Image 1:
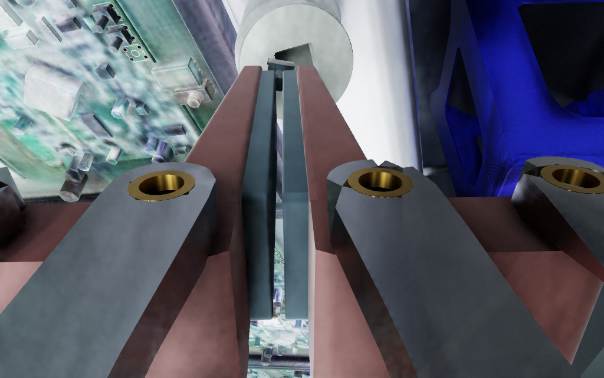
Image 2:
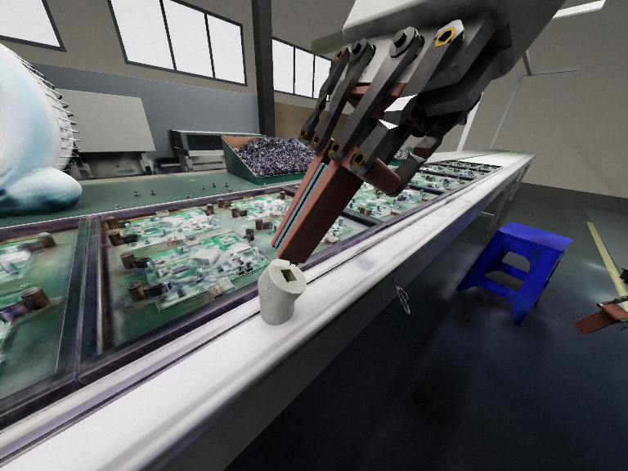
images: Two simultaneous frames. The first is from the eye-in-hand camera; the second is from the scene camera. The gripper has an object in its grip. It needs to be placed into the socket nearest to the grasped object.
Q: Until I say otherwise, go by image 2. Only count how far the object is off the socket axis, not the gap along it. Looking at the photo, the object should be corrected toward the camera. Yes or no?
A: Yes
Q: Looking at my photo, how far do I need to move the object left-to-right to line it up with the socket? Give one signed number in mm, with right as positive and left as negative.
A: +3.6 mm
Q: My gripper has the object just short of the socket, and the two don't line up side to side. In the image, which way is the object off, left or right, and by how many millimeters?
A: Left, 3.6 mm
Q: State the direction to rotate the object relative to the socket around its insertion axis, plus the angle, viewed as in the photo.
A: counterclockwise, 23°
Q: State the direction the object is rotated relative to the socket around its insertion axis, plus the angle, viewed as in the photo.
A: clockwise, 23°
